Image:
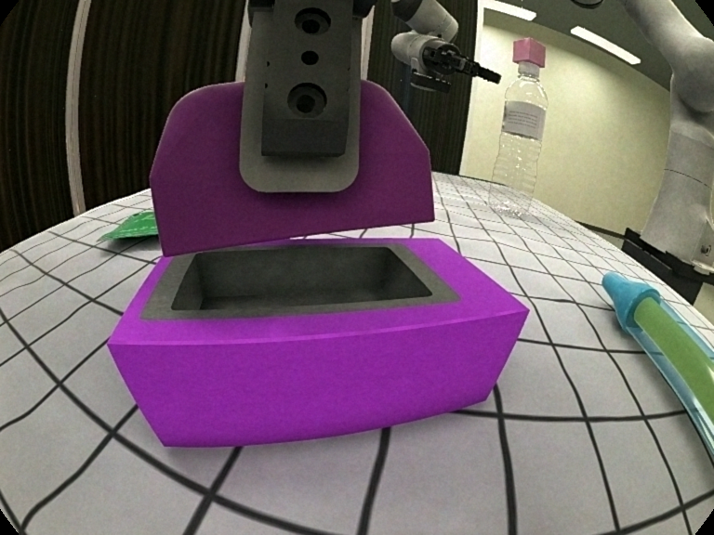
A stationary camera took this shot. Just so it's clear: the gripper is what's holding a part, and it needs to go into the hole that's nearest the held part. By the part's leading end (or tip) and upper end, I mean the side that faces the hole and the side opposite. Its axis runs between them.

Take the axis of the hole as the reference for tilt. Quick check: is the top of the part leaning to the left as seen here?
Yes.
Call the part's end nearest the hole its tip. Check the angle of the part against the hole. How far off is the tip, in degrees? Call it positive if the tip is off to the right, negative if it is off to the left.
+8°
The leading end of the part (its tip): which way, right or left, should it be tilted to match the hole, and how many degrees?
Left, 8°
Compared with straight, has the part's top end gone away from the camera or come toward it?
Away
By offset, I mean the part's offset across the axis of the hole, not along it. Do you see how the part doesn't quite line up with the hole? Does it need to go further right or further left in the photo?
It needs to go further right.
